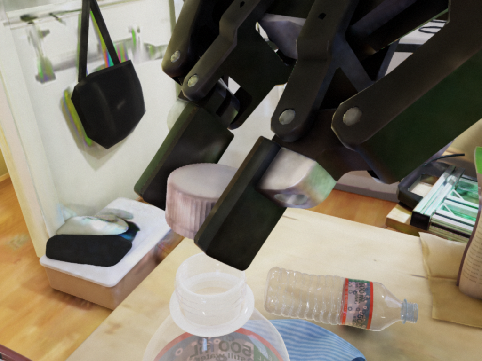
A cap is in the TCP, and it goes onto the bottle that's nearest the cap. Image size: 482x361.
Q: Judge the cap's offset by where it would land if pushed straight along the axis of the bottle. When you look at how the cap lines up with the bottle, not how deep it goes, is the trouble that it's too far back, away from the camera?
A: Yes
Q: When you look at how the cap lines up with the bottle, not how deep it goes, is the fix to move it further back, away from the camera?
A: No
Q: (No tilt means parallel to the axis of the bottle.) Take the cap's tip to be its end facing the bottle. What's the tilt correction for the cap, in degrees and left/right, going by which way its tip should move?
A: 7° right
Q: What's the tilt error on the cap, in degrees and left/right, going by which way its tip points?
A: 7° left
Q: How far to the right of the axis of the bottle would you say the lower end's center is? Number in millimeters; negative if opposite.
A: 1
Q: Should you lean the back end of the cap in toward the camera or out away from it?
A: toward
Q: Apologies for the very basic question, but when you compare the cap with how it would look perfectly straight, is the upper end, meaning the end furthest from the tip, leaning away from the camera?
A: Yes
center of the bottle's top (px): x=210, y=273
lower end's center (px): x=209, y=218
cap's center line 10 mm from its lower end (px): x=211, y=192
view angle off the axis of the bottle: 48°
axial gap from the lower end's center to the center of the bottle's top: 21 mm
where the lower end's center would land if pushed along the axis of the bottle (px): x=212, y=265
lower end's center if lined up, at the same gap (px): x=206, y=225
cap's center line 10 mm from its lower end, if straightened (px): x=207, y=193
